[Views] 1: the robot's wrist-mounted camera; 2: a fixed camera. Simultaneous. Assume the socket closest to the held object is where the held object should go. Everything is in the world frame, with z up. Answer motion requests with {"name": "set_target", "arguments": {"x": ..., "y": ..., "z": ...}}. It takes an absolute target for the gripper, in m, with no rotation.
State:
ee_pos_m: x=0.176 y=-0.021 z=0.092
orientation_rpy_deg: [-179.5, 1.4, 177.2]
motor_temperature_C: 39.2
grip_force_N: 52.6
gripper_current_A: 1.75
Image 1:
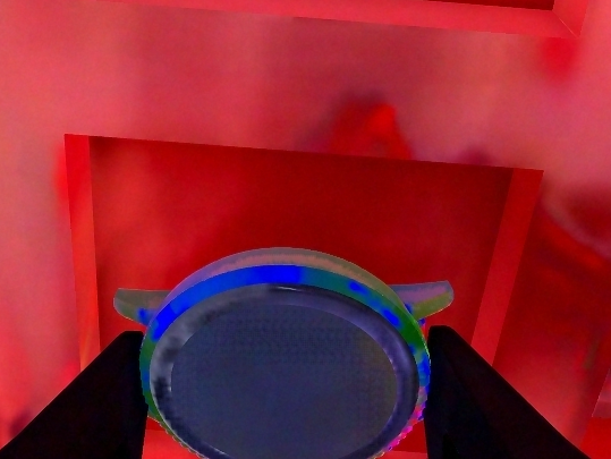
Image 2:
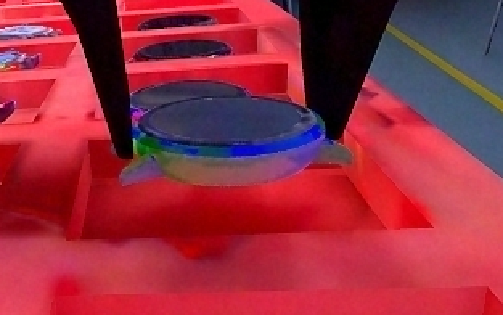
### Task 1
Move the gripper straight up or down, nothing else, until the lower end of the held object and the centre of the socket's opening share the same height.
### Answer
{"name": "set_target", "arguments": {"x": 0.176, "y": -0.021, "z": 0.090}}

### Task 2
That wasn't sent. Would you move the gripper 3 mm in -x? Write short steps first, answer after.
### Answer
Now at x=0.176 y=-0.021 z=0.092
Move by x=-0.003 y=0.000 z=0.000
x: 0.176 - 0.003 = 0.173
y: -0.021 + 0.000 = -0.021
z: 0.092 + 0.000 = 0.092
Final answer: {"name": "set_target", "arguments": {"x": 0.173, "y": -0.021, "z": 0.092}}
